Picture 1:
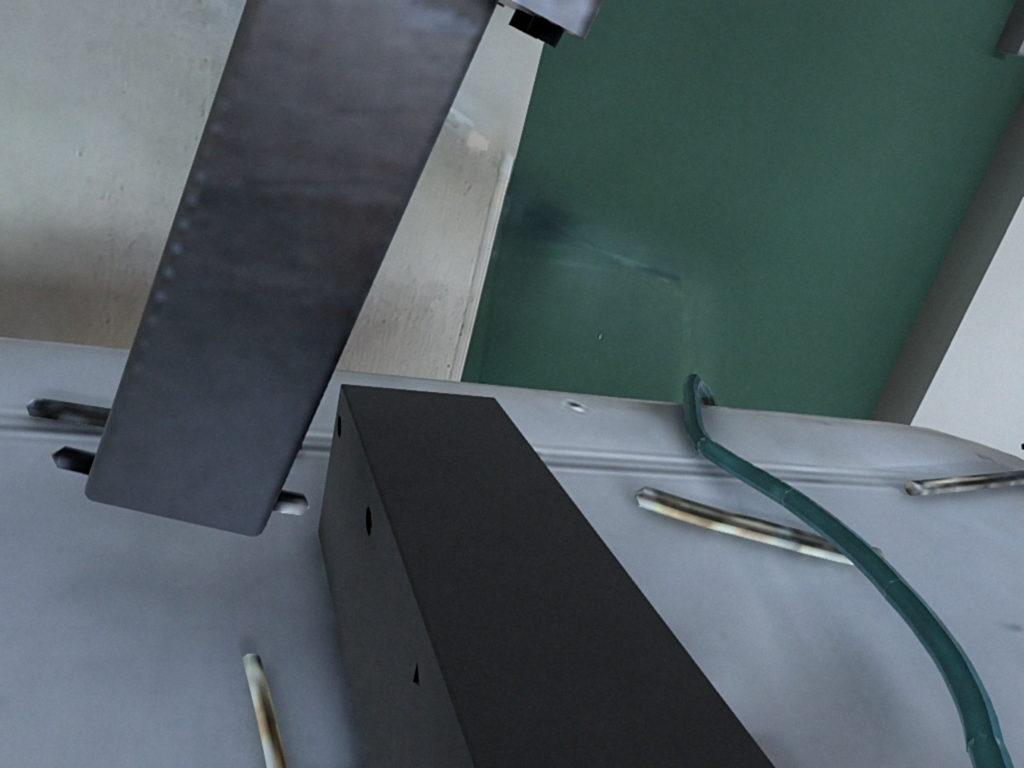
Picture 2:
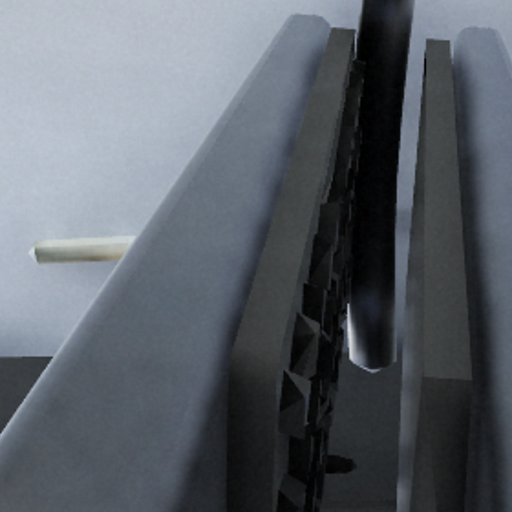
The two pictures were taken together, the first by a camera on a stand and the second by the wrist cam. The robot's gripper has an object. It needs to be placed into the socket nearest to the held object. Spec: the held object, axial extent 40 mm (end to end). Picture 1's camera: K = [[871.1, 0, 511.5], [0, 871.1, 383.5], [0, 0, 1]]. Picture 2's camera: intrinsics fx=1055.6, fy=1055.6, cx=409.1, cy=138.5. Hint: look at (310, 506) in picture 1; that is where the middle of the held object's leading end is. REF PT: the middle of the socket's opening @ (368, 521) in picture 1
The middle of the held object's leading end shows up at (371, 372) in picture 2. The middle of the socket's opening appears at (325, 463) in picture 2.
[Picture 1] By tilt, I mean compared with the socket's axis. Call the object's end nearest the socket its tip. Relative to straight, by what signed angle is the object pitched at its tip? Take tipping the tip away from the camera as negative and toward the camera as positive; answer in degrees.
-4.6°

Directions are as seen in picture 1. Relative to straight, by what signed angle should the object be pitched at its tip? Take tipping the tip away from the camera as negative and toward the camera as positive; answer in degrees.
+4.6°

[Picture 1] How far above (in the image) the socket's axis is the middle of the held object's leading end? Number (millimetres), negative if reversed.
2.1

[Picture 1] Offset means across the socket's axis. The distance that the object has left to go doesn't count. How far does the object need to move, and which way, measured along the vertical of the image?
2.1 mm toward the bottom

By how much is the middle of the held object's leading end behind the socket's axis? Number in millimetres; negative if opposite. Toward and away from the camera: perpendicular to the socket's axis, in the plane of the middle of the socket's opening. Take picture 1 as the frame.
3.5

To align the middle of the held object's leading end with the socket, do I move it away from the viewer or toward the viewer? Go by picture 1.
Toward

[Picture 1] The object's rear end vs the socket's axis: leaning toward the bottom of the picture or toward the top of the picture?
Up
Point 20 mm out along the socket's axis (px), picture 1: (244, 516)
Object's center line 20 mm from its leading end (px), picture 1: (187, 482)
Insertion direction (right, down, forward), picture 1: [0.93, 0.09, 0.35]
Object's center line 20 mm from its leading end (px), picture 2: (380, 175)
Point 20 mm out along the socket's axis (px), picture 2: (329, 261)
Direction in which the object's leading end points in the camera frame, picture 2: [-0.05, 0.94, 0.34]
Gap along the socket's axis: 9.2 mm
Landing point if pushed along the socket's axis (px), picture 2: (369, 463)
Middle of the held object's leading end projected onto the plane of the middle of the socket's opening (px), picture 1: (365, 508)
